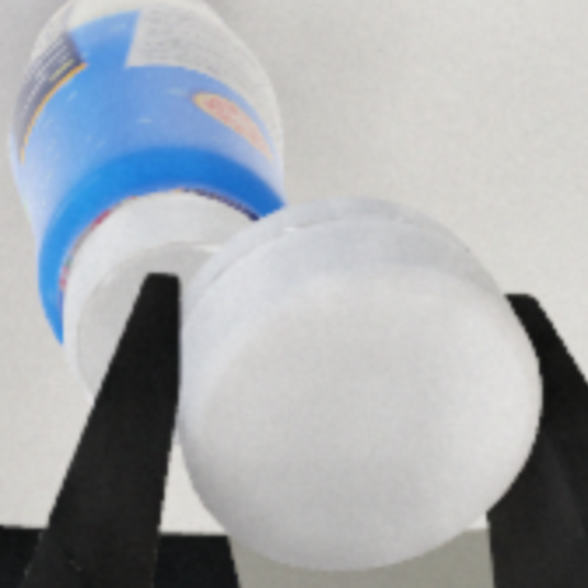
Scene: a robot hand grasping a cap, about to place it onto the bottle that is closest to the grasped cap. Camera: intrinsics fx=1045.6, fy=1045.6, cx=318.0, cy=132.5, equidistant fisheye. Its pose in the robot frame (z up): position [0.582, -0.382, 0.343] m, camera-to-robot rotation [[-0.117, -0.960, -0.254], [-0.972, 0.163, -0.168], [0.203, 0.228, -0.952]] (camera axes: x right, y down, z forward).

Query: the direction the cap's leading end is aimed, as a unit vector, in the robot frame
[0.07, -0.03, -1.00]

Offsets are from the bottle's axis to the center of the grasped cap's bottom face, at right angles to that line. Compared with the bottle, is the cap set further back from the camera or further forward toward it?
Further forward

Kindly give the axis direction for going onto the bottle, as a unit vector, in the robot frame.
[0.00, 0.00, -1.00]

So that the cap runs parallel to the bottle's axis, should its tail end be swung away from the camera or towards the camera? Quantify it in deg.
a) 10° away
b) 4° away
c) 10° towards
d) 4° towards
d

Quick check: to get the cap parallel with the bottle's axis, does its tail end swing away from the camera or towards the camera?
towards

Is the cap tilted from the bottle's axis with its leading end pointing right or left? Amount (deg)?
right, 3°

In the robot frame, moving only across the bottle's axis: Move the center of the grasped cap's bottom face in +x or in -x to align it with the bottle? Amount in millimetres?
-x, 5.4 mm

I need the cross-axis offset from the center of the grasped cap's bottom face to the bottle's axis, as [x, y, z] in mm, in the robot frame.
[-5.4, 17.7, 0.0]

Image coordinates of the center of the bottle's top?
(185, 345)

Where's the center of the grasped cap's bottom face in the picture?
(334, 347)

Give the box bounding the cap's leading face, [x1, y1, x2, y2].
[168, 193, 493, 481]

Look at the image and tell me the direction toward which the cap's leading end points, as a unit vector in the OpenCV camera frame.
[-0.18, -0.30, 0.94]

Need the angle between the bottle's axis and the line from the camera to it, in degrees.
25°

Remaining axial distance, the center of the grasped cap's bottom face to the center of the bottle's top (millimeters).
20.0 mm

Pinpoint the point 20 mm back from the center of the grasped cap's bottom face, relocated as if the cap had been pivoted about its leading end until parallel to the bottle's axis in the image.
(375, 425)
